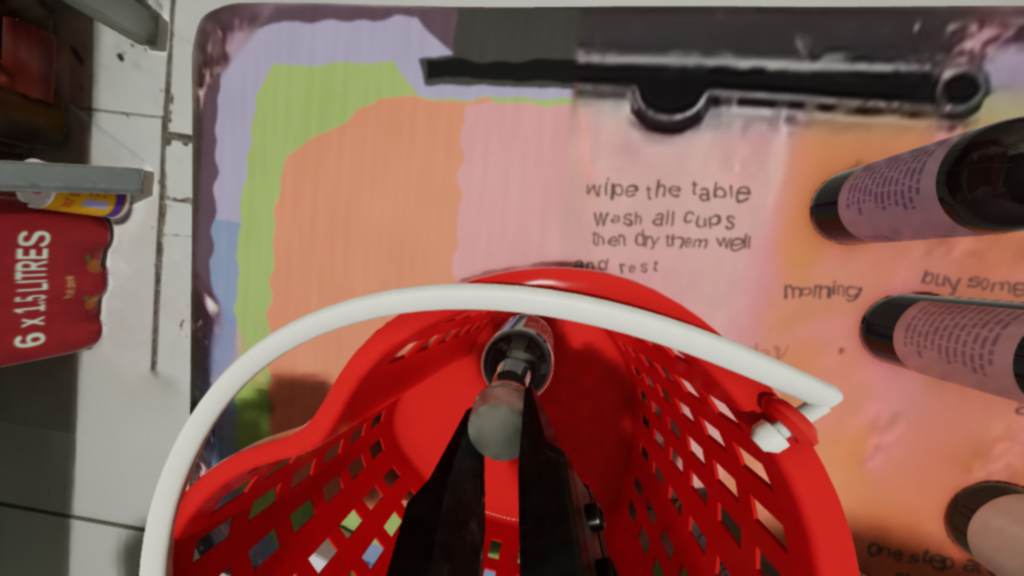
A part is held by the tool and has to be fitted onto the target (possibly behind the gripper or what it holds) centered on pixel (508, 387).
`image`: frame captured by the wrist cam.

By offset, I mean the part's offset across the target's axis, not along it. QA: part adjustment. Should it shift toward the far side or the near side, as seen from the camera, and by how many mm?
Near side, 2 mm

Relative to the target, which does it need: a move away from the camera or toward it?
toward

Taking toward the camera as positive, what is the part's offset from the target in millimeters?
-2 mm

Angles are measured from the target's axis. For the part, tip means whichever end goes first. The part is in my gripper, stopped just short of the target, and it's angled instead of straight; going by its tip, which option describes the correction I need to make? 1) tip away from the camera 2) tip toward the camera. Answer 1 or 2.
1

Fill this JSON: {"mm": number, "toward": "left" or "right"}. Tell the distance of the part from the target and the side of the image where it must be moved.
{"mm": 2, "toward": "left"}

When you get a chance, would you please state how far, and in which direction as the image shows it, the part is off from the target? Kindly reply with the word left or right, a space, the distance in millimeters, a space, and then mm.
right 2 mm
